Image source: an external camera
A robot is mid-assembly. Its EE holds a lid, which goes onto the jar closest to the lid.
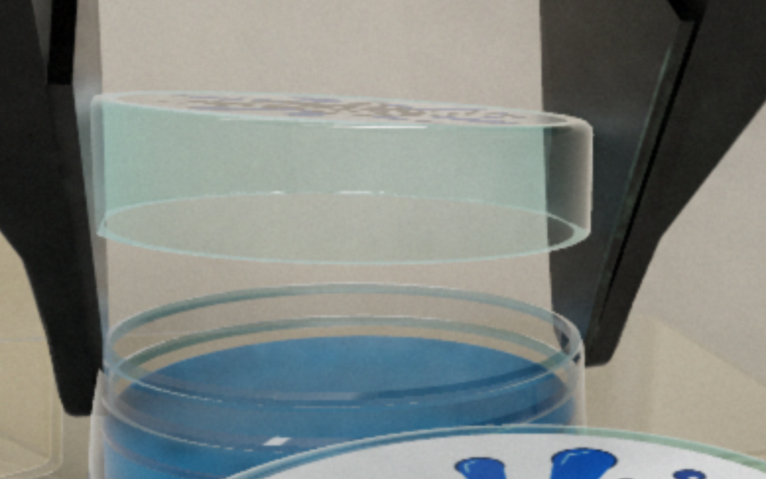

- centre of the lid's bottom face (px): (354,222)
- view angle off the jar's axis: 75°
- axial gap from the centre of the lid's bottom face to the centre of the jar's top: 14 mm
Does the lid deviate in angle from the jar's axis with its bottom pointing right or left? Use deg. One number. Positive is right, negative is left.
0
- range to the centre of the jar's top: 16.6 cm
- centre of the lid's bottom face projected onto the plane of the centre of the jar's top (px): (353,322)
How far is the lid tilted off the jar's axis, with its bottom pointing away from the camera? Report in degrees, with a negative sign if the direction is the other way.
-1
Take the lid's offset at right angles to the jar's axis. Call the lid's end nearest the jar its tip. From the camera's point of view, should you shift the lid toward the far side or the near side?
The near side
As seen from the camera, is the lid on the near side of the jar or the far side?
far
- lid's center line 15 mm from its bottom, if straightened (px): (354,114)
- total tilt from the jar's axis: 1°
